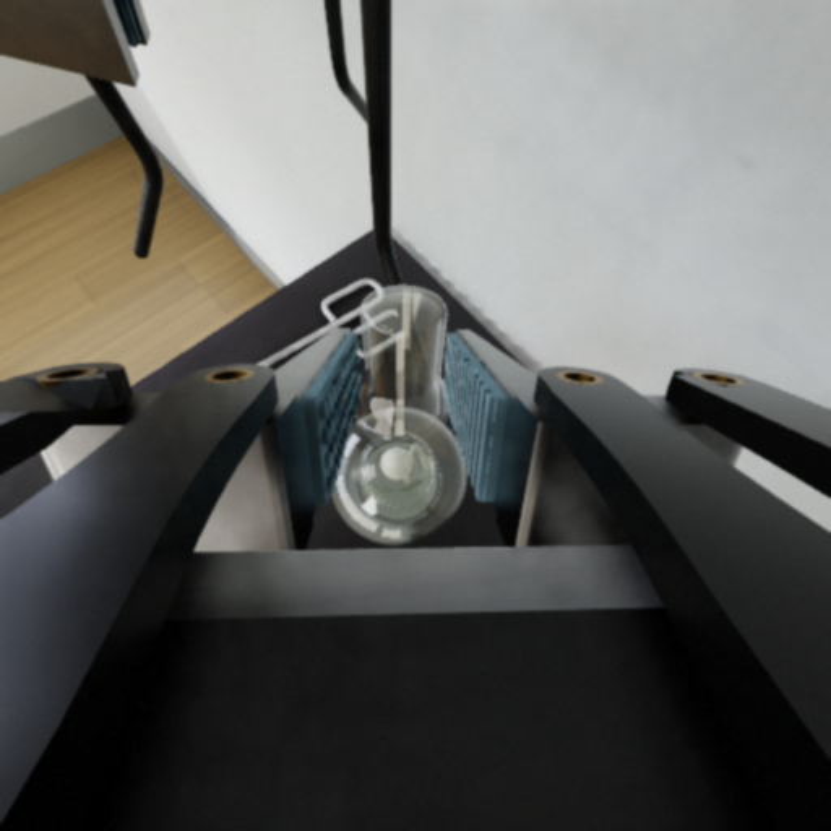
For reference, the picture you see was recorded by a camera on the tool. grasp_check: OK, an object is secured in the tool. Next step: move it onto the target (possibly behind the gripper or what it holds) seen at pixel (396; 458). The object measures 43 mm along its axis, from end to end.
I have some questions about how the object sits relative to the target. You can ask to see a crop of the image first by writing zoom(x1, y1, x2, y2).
zoom(330, 310, 510, 490)
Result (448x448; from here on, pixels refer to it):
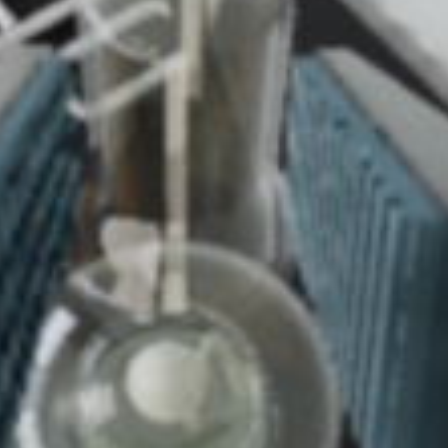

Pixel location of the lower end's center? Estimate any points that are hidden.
(182, 238)

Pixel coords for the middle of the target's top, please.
(166, 368)

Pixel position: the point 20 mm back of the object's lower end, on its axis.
(183, 129)

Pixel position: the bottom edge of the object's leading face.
(181, 332)

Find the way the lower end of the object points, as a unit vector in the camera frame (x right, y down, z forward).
[-0.03, 0.67, 0.74]

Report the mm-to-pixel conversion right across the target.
4.9

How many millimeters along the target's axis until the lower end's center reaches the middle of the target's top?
Unclear from nearly end-on: roughly 49 to 68 mm. A side view would settle it.

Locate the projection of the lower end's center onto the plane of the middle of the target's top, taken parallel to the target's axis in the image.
(183, 321)

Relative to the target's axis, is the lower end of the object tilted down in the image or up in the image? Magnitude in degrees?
Down, 26 degrees

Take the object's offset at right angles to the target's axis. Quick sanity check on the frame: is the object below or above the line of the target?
Above
